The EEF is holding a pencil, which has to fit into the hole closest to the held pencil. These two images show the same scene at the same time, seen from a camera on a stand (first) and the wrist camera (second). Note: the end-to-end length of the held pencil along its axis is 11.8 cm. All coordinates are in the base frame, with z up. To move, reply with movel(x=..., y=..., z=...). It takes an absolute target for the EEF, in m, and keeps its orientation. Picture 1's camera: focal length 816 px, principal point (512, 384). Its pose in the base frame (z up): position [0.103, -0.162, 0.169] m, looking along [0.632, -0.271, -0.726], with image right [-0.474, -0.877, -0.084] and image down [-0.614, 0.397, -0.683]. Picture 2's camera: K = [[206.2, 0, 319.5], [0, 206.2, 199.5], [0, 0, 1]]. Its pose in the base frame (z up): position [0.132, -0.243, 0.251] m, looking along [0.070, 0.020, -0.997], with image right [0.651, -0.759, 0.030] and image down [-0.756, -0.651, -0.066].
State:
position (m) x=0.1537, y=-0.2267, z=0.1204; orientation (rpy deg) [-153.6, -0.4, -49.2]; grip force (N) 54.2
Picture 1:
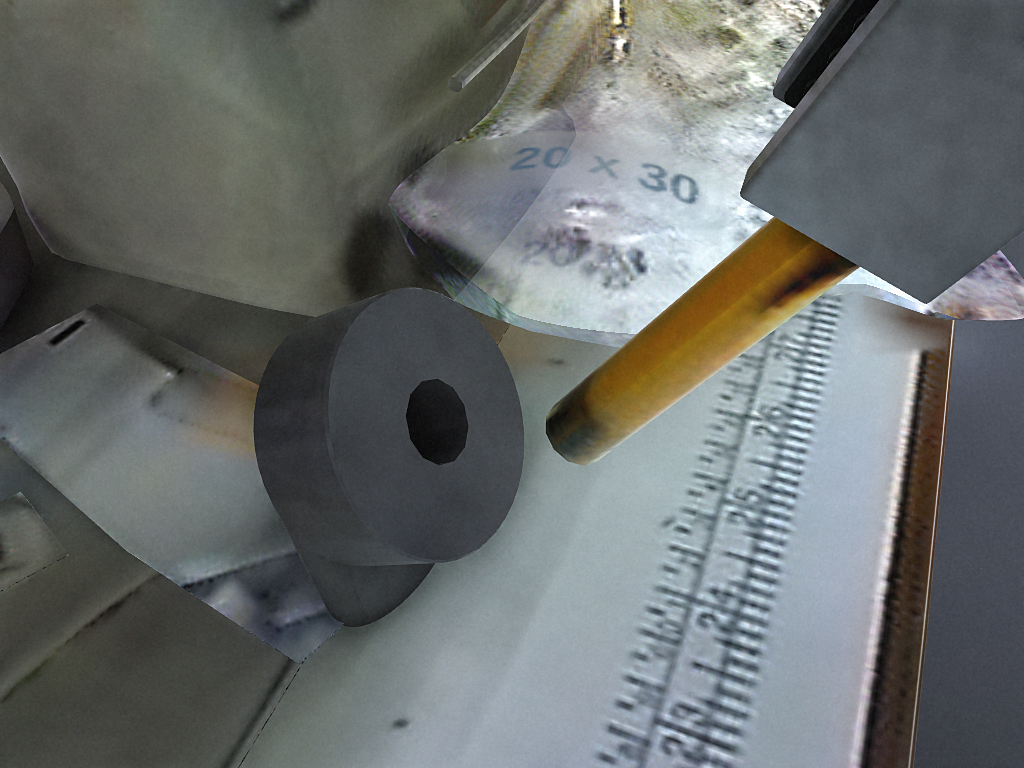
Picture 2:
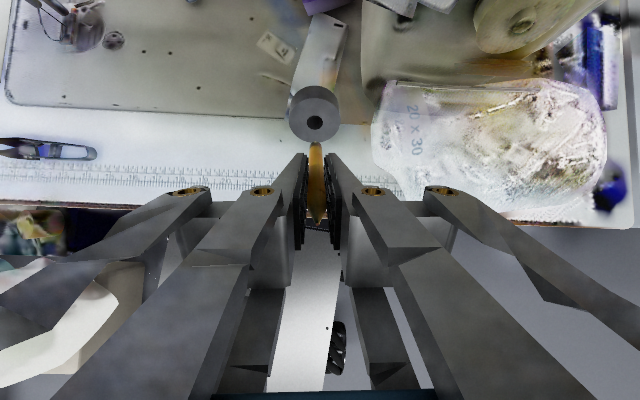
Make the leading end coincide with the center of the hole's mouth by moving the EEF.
movel(x=0.1723, y=-0.2098, z=0.1162)
